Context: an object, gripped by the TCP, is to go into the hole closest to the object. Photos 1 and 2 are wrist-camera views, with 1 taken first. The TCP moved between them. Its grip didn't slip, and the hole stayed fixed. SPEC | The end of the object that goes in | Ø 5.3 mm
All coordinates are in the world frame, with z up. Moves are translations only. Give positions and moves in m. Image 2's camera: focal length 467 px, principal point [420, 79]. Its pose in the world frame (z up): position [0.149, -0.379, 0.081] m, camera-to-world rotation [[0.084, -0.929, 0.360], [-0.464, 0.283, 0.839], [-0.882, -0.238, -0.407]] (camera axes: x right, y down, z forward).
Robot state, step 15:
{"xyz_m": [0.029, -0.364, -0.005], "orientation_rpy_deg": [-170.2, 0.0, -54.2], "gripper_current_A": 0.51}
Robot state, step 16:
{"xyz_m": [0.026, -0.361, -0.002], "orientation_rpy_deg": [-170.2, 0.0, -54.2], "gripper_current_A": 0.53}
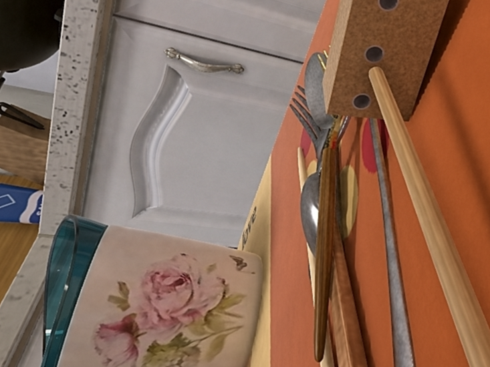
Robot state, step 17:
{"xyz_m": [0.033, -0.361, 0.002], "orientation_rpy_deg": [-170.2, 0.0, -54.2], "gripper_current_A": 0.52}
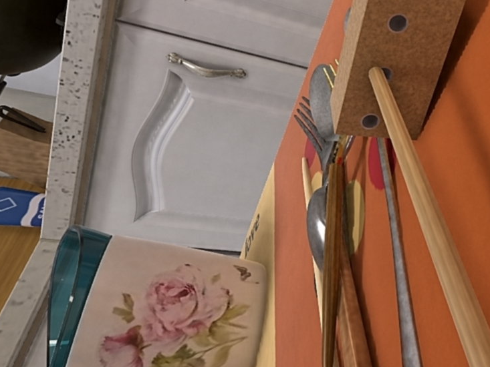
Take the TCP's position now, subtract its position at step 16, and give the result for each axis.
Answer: [0.007, 0.000, 0.004]
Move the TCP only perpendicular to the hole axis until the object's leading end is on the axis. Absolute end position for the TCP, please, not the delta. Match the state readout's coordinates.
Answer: [0.032, -0.360, -0.002]
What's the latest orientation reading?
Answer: [-170.2, 0.0, -54.2]
